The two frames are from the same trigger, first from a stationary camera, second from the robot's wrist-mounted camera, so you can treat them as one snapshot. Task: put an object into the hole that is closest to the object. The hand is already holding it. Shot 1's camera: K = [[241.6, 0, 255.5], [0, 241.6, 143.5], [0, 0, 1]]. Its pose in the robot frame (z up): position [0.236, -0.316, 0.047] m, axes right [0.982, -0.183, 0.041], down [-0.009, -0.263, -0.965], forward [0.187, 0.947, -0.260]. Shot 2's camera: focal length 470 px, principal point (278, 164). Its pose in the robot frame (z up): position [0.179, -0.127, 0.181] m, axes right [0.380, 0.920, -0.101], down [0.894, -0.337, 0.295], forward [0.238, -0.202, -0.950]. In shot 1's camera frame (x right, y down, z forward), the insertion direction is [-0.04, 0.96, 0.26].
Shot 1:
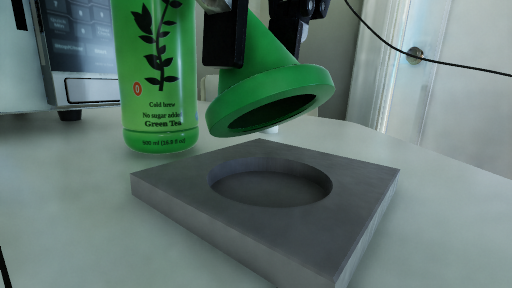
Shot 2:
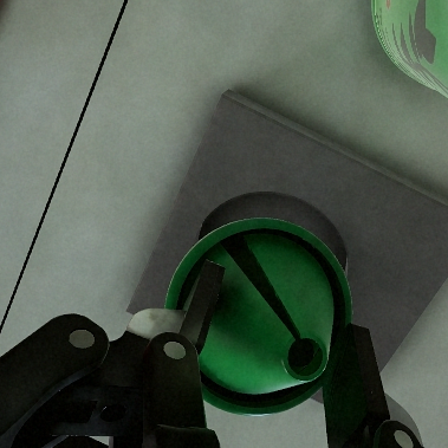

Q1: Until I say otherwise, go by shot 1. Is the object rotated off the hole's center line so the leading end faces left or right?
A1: Right

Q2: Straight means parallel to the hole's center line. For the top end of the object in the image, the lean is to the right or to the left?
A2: left

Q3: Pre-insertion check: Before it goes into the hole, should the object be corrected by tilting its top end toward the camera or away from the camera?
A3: Its top end should be tilted 22° toward the camera.
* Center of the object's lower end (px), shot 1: (272, 115)
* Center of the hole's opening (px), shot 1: (269, 176)
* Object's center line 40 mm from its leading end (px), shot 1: (249, 50)
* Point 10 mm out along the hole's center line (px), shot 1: (270, 159)
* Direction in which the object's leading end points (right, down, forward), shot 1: [0.31, 0.94, -0.14]
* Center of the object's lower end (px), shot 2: (258, 310)
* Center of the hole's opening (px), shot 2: (268, 264)
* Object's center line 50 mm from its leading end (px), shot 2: (288, 339)
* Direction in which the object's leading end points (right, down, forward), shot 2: [-0.21, 0.14, 0.97]
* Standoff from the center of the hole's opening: 35.2 mm
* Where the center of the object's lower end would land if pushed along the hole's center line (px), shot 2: (269, 264)
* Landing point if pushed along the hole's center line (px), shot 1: (268, 175)
